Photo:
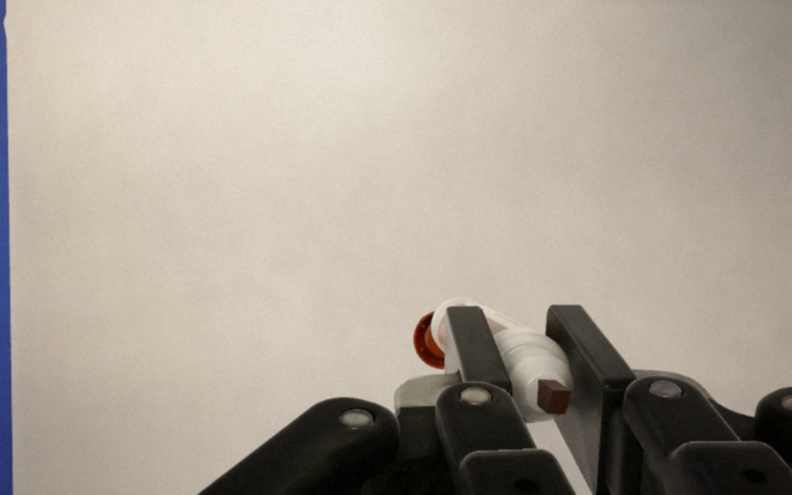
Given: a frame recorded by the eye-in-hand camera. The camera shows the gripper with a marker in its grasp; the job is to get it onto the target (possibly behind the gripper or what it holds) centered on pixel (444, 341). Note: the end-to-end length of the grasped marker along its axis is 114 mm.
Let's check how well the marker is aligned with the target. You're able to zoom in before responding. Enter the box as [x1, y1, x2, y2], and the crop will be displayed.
[400, 240, 530, 370]
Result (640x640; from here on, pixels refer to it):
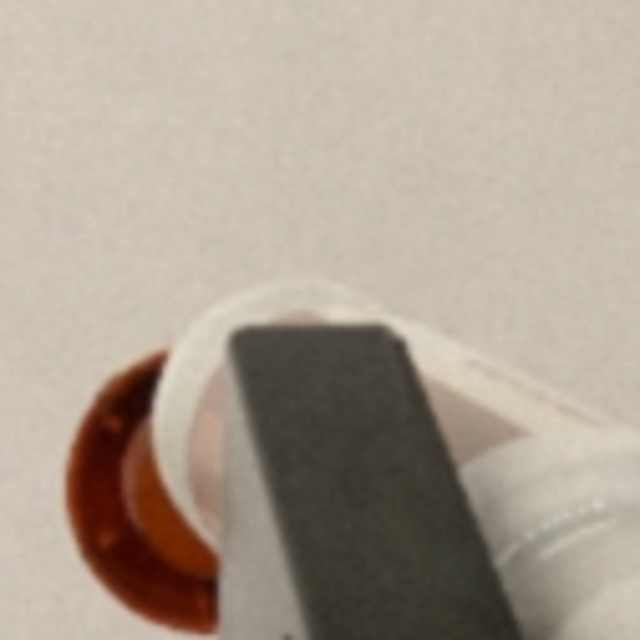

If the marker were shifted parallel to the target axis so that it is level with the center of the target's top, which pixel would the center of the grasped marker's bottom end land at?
(294, 421)

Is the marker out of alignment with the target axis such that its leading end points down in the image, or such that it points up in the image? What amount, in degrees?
1 degree up

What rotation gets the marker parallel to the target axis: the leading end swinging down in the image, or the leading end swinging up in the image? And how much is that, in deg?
1 degree down

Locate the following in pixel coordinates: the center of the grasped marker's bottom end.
(296, 424)

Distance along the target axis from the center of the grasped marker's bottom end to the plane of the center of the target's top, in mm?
Unclear when looking along the axis: roughly 0 to 8 mm. A look from the side would help.

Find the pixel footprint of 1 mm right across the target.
16.5

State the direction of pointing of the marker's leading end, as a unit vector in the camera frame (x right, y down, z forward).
[-0.06, -0.01, 1.00]

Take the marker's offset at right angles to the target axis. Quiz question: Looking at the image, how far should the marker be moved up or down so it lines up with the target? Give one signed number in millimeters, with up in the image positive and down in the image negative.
-5 mm

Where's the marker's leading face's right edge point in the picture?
(440, 423)

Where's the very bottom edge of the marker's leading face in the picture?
(296, 569)

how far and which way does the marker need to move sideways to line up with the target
5 mm left

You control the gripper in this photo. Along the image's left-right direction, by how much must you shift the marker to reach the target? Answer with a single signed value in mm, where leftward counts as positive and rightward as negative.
+5 mm

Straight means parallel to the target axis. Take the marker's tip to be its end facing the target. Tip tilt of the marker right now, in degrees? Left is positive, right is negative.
+4°

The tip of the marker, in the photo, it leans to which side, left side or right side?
left
